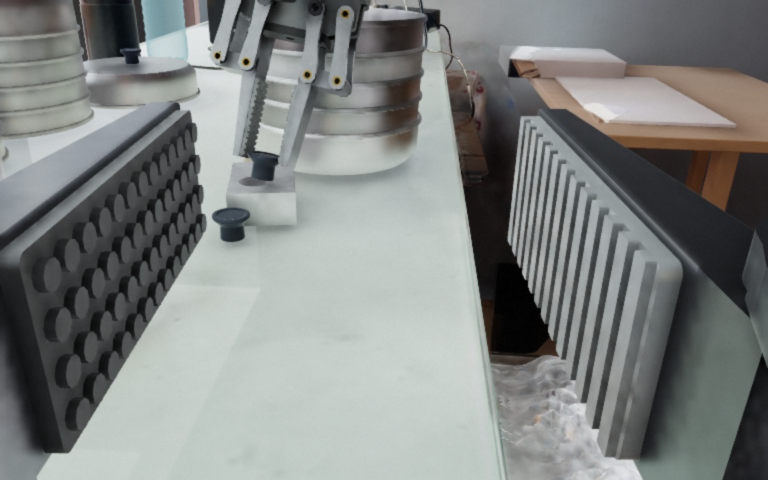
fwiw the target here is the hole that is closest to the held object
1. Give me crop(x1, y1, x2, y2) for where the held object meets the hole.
crop(220, 130, 320, 230)
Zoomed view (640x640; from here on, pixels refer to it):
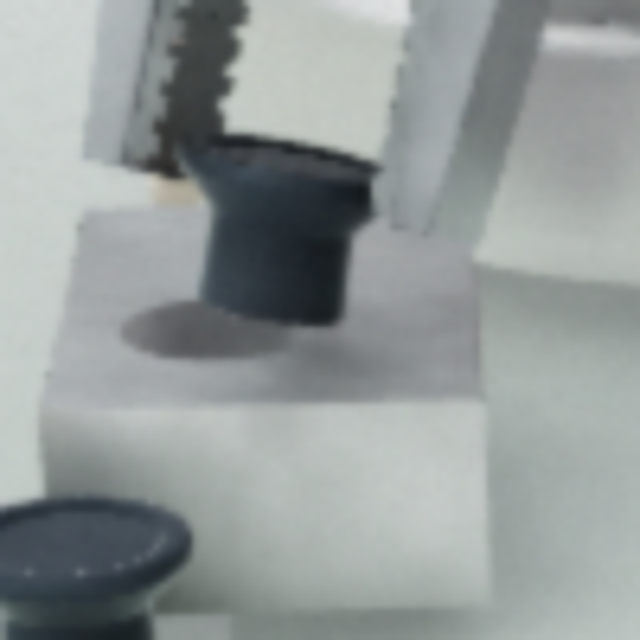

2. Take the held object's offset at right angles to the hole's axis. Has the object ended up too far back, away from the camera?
No

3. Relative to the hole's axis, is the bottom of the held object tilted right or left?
left

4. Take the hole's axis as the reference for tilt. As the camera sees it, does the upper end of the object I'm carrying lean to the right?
Yes

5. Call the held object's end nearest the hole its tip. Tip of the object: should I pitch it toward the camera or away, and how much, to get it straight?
Away, 7.7°

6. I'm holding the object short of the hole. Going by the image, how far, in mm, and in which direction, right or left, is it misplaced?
5.8 mm, right

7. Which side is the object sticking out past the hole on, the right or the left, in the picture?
right

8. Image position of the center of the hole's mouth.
(217, 328)

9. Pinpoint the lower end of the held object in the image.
(269, 308)

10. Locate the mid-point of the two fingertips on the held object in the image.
(291, 171)

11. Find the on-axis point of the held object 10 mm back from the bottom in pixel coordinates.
(283, 219)

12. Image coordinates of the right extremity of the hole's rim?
(314, 324)

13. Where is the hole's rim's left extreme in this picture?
(119, 332)

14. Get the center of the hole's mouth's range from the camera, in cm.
47.1 cm

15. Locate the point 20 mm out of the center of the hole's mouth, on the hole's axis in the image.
(206, 156)

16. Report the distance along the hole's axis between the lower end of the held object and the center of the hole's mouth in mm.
5.4 mm

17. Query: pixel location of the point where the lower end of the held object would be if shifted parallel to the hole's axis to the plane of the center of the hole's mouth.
(271, 355)

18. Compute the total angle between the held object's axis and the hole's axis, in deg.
14.2
